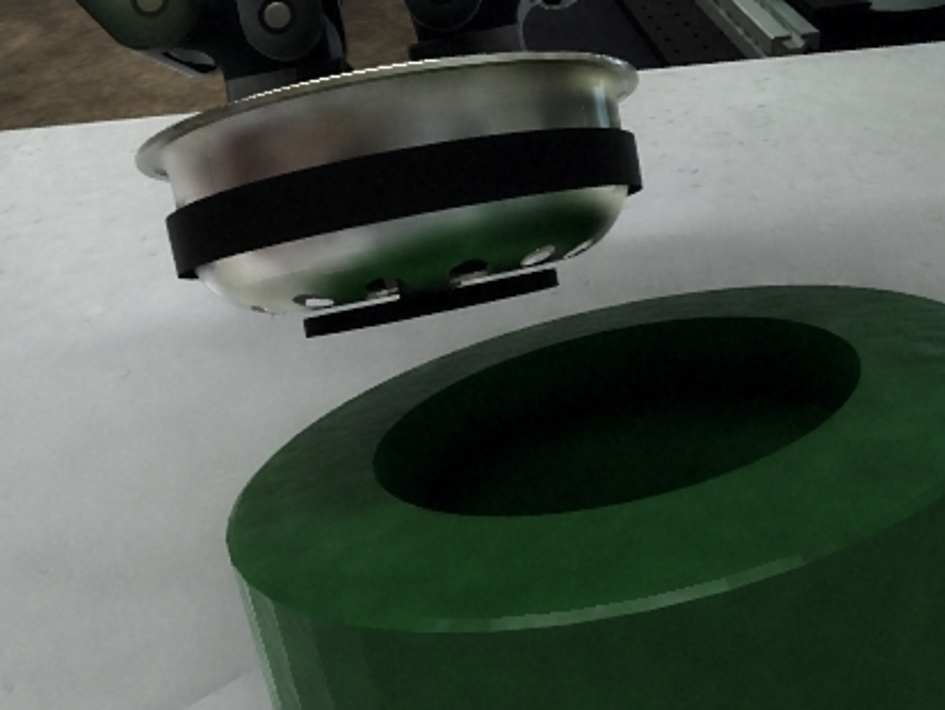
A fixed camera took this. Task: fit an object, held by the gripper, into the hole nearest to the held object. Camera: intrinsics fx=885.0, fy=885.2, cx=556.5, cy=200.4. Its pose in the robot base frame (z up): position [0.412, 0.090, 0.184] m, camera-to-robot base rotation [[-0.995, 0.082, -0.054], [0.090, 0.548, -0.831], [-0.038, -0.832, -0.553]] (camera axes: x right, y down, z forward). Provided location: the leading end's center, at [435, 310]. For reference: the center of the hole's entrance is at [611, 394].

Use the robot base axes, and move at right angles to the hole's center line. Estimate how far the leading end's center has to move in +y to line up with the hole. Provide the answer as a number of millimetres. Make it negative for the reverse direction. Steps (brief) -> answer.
Move right ≈ 24.7 mm, along [-0.99, -0.10, 0.11]
Move away from the camera ≈ -8.9 mm, along [0.04, -0.88, -0.47]
y: 24.7 × -0.1 + -8.9 × -0.88 = 5.4 mm
Answer: 5.4
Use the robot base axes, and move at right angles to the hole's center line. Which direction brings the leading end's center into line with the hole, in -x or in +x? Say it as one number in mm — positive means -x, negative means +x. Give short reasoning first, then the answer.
Move right ≈ 24.7 mm, along [-0.99, -0.10, 0.11]
Move away from the camera ≈ -8.9 mm, along [0.04, -0.88, -0.47]
x: 24.7 × -0.99 + -8.9 × 0.04 = -24.8 mm
Answer: 24.8
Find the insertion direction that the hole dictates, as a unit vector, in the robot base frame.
[-0.15, 0.46, -0.87]
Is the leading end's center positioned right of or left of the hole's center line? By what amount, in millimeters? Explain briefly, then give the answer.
Leading end at [435, 310], hole at [611, 394]
Gap along the axis ≈ 18.3 mm
Pushed straight in, it lands at [461, 414]
Its miss has a component of 150.6 px left
Scale that way ≈ 6.11 px/mm
Offset = 150.6 / 6.11 = 24.6 mm
Answer: 24.6 mm left
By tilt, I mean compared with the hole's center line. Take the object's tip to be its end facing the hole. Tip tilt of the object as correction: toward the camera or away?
As correction, the tip should be tilted 10° away from the camera.
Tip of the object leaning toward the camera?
Yes
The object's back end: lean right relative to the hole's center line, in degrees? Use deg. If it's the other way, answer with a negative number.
2
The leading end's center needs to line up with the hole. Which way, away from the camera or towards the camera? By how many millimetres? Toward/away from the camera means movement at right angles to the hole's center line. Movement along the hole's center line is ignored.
8.9 mm towards
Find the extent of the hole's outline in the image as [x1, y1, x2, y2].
[373, 316, 861, 516]
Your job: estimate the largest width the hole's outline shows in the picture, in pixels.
496
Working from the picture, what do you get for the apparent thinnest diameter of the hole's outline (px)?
171
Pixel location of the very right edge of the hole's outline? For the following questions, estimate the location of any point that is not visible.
[838, 335]
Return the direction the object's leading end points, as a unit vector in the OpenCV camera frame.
[0.20, 0.98, -0.07]
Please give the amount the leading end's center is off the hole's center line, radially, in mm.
26.2
